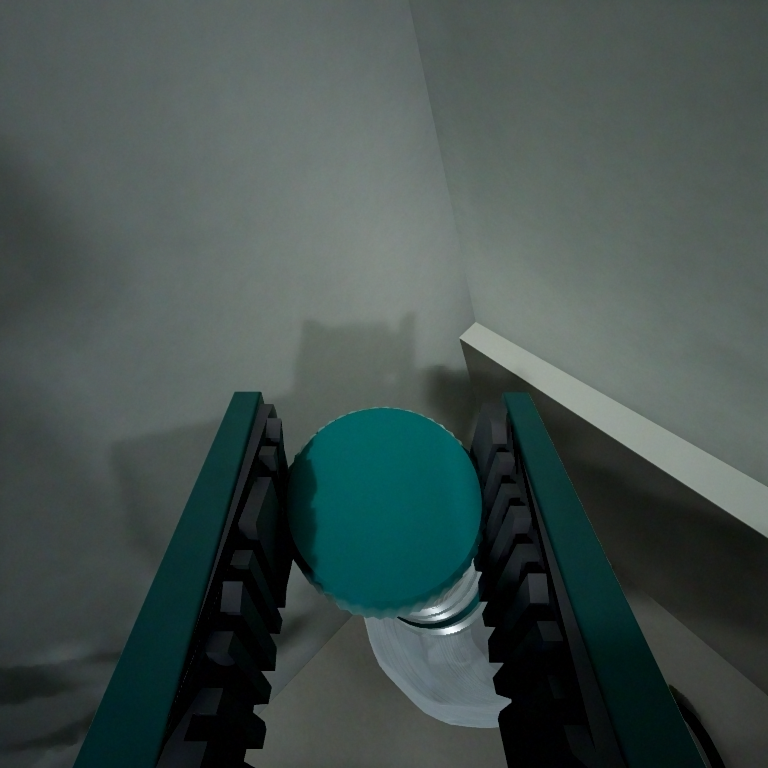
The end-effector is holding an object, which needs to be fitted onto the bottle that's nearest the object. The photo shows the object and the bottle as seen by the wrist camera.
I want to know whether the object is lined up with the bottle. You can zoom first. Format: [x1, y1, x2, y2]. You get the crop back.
[210, 360, 560, 710]
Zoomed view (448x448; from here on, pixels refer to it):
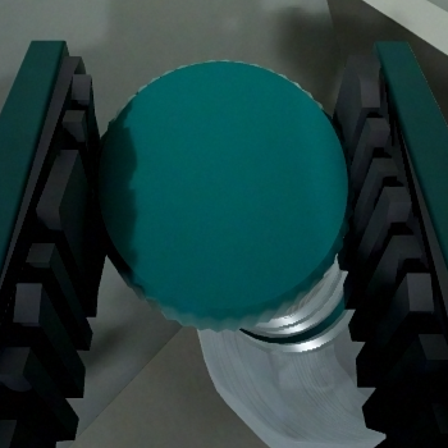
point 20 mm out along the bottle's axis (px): (229, 208)
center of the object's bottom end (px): (221, 198)
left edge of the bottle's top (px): (187, 244)
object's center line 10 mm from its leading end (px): (222, 174)
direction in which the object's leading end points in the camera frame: [-0.02, 0.55, 0.84]

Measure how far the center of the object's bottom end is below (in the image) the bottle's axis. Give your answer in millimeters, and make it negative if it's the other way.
0.1
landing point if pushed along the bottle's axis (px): (266, 239)

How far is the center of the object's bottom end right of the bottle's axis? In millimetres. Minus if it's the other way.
0.4
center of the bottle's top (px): (263, 239)
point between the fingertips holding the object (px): (219, 109)
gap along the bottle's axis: 25.0 mm
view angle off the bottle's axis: 19°

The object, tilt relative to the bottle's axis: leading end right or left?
left

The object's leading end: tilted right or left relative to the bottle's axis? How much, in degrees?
left, 19°
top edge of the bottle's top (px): (260, 160)
